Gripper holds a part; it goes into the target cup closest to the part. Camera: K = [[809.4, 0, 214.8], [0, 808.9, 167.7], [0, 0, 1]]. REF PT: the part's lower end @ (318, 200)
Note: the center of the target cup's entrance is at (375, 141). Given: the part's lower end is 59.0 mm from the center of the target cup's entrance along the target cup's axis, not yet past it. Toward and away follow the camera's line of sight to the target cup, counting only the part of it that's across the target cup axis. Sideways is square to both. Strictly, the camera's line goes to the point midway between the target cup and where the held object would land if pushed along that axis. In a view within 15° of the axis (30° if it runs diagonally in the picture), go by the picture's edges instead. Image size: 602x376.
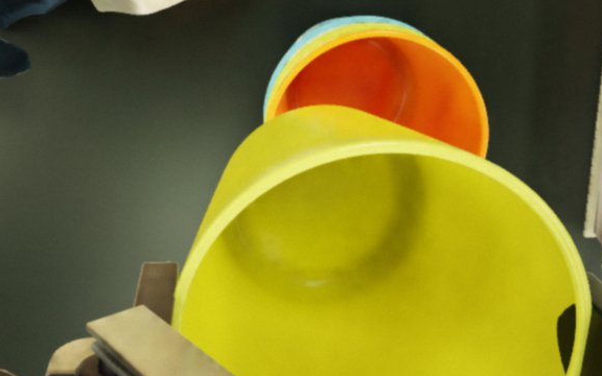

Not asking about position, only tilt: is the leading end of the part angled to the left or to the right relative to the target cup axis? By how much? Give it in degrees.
Left, 3.7°
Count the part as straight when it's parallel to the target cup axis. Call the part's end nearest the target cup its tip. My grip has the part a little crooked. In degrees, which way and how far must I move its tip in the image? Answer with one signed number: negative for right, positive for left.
-3.7°
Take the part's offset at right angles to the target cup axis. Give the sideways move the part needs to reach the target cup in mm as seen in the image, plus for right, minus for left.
+22.7 mm
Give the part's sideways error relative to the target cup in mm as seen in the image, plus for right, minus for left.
-22.7 mm
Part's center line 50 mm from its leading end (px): (348, 272)
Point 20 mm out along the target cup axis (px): (384, 158)
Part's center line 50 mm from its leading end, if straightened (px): (334, 276)
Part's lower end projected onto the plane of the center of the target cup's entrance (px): (306, 143)
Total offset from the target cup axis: 24.0 mm
